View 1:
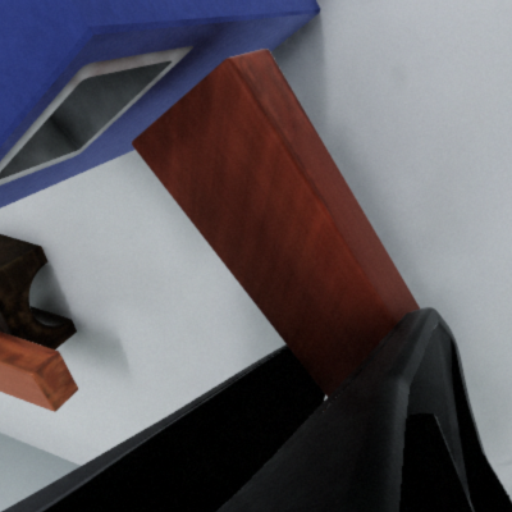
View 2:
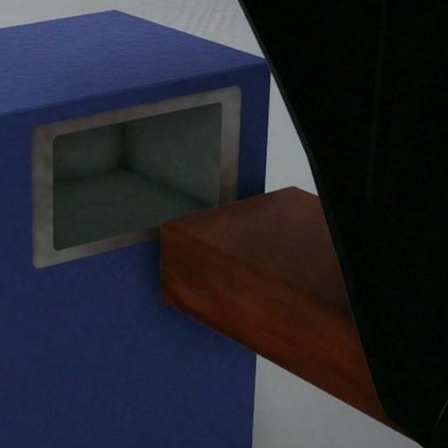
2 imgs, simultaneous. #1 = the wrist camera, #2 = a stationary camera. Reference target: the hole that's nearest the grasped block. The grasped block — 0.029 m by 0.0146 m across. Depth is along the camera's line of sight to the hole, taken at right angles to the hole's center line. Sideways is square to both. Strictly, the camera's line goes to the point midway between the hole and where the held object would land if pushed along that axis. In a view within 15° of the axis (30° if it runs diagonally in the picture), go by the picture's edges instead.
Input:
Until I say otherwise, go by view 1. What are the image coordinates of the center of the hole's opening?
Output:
x=80, y=122
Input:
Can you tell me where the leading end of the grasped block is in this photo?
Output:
x=196, y=95
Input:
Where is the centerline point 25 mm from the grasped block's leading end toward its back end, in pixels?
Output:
x=272, y=208
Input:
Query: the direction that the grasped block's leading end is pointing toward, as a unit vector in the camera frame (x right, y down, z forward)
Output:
[-0.51, -0.78, -0.36]
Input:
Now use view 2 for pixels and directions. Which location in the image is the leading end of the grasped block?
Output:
x=226, y=241
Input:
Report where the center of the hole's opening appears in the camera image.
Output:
x=139, y=175
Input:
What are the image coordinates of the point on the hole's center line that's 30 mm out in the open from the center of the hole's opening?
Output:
x=256, y=229
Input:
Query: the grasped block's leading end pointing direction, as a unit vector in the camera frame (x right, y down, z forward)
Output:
[-0.53, -0.33, 0.78]
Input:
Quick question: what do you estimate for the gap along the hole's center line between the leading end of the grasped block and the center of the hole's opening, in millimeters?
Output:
6
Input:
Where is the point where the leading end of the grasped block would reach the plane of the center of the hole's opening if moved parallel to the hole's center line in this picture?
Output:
x=205, y=231
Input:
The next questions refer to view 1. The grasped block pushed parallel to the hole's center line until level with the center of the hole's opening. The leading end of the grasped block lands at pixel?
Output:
x=176, y=66
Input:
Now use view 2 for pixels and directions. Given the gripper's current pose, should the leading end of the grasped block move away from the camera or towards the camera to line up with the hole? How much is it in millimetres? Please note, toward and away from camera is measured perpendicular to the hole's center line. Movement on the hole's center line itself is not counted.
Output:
19 mm towards
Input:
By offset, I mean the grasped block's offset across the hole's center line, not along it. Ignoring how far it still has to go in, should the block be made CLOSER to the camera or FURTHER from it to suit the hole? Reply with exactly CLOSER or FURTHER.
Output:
CLOSER
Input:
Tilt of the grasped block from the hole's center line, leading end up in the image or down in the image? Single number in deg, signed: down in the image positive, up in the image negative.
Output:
0
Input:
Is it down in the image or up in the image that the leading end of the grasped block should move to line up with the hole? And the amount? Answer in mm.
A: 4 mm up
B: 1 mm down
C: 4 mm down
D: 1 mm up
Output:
A
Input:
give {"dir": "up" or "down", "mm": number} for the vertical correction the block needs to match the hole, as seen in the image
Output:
{"dir": "up", "mm": 4}
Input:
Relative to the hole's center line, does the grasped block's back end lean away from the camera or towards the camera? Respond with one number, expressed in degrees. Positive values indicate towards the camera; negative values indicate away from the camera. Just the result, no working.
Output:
0
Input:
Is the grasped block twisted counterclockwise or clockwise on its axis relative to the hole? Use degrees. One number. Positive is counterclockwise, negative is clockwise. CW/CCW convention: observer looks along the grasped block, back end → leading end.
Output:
+1
